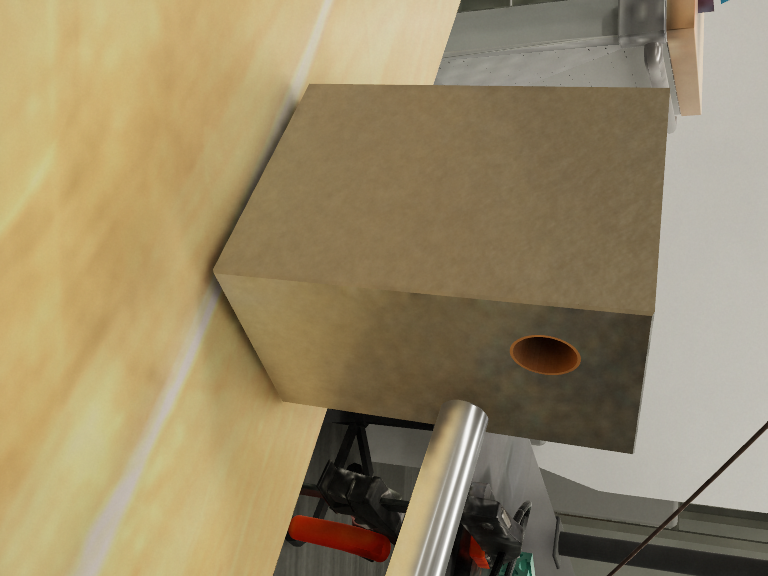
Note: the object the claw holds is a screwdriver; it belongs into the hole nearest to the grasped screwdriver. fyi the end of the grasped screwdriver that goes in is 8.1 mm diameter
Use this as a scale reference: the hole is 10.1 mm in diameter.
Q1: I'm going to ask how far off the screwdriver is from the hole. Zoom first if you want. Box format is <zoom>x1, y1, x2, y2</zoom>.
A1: <zoom>340, 276, 640, 576</zoom>
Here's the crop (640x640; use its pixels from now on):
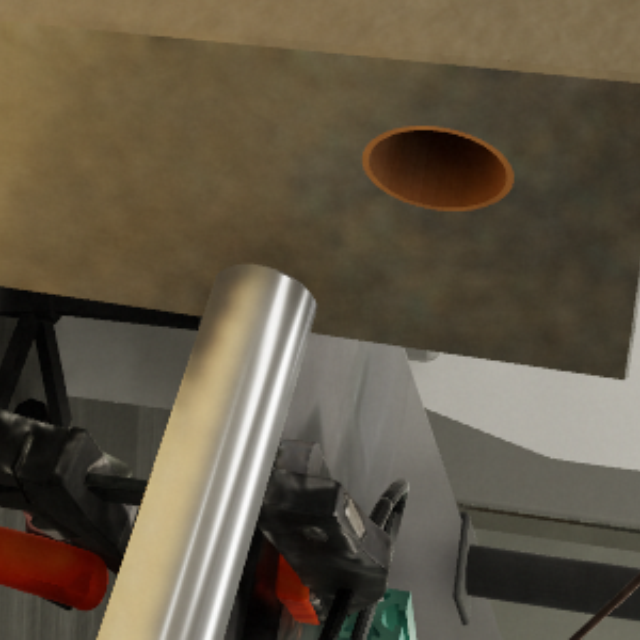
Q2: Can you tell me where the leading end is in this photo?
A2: [267, 288]
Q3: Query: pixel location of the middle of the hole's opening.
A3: [436, 169]
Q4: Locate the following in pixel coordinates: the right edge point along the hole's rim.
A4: [505, 184]
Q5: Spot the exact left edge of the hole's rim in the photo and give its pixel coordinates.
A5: [368, 155]
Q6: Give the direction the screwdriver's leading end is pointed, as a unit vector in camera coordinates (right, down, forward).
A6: [0.32, -0.76, 0.56]
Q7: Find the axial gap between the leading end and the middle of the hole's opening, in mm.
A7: 9
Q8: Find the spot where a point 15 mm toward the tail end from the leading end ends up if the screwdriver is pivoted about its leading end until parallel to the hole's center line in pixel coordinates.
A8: [225, 471]
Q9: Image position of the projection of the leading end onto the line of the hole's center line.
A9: [419, 271]
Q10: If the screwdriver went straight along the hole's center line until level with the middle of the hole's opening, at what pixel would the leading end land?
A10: [289, 193]
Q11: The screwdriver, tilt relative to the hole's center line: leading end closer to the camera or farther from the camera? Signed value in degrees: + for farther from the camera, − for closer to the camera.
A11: -1
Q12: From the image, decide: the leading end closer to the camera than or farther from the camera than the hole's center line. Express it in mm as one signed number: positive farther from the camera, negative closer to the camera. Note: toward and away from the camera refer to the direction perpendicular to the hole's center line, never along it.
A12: +8
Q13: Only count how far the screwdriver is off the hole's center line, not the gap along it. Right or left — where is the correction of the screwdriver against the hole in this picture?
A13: Right
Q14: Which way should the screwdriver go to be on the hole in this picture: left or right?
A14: right
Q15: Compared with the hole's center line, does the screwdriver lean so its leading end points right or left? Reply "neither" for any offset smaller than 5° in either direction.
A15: neither
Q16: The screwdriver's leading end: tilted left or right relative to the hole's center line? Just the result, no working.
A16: Right
